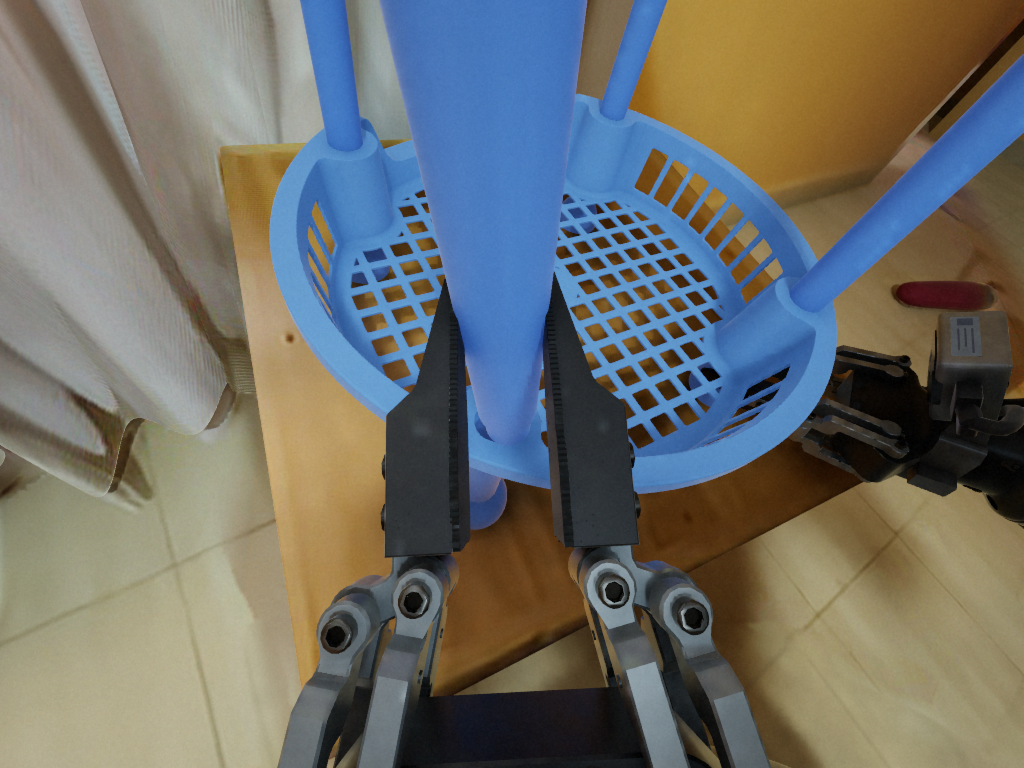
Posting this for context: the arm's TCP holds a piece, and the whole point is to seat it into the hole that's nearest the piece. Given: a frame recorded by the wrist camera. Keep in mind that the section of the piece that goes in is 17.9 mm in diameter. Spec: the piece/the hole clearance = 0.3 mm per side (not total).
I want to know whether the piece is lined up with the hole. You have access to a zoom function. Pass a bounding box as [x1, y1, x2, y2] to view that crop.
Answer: [400, 280, 640, 520]
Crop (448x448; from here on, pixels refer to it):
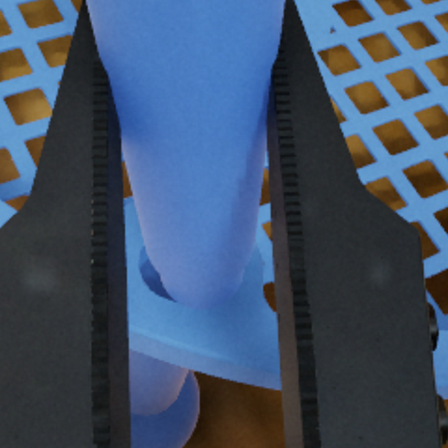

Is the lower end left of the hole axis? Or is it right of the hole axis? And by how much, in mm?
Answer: right, 5.0 mm

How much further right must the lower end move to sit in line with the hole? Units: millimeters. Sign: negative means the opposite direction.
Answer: -5.0

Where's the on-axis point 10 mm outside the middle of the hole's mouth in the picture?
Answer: [186, 243]

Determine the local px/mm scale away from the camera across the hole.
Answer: 3.9

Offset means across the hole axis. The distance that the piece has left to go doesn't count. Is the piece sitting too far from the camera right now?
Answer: No

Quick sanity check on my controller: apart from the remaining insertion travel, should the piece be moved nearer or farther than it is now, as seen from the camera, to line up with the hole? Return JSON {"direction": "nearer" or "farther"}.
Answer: {"direction": "farther"}

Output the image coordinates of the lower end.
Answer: [201, 270]

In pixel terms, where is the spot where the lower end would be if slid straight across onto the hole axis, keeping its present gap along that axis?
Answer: [185, 246]

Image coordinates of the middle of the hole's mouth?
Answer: [179, 263]

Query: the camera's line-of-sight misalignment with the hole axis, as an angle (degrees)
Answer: 28°

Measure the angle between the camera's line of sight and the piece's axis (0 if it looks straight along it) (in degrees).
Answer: 18°

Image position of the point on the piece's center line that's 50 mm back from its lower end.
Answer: [196, 171]

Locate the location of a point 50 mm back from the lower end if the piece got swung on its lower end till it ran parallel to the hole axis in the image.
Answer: [249, 133]

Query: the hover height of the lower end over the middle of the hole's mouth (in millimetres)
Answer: 8.6 mm

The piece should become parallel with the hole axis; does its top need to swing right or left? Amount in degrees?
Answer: right, 7°

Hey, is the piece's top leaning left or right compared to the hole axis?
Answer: left

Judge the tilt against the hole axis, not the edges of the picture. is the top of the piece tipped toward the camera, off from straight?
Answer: yes

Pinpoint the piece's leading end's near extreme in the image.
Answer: [190, 309]

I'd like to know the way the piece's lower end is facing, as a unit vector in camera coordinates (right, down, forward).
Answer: [0.01, 0.40, 0.92]

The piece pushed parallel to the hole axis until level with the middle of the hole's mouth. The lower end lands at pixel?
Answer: [195, 287]

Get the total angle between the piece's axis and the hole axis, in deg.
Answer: 13°
